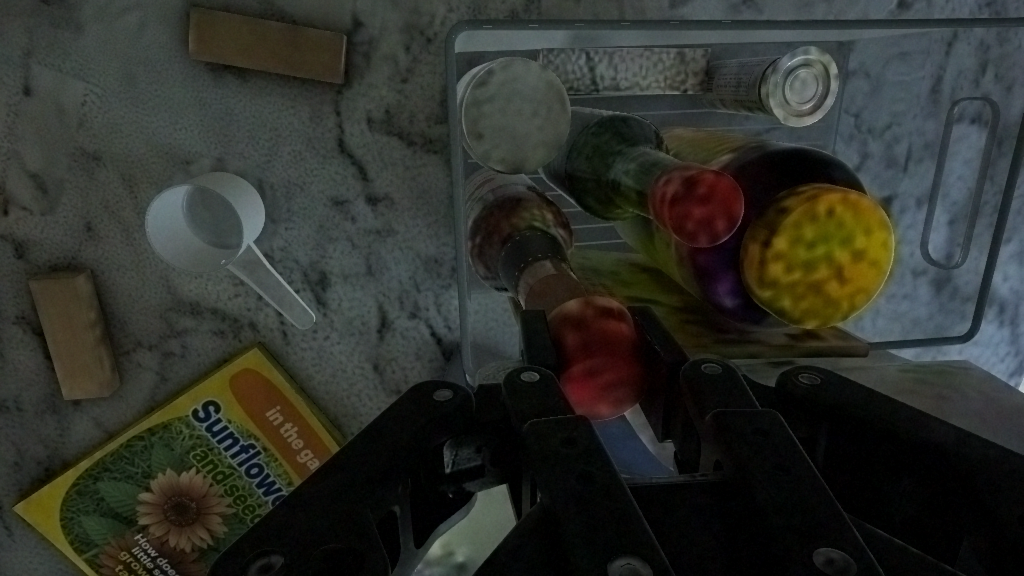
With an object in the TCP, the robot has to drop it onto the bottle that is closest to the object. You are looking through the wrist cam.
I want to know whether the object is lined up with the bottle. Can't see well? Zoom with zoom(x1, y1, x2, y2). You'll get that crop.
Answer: zoom(490, 230, 730, 470)
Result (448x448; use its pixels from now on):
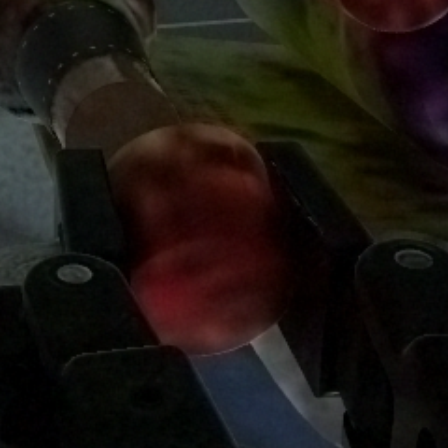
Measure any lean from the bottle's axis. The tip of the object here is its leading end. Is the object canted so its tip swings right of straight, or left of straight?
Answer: Right
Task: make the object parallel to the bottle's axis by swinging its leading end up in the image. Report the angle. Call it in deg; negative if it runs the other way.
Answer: -20
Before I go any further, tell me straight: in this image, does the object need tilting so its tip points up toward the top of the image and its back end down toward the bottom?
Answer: No
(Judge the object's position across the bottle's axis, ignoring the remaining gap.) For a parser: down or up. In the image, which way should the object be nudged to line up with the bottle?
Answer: down
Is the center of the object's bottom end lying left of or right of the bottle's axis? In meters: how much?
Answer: 0.0011 m right
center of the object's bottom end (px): (179, 190)
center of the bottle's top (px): (123, 138)
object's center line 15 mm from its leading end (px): (198, 264)
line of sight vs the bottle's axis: 24°
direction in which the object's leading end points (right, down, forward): [-0.07, -0.62, 0.78]
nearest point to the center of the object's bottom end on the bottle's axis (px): (171, 218)
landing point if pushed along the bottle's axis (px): (130, 115)
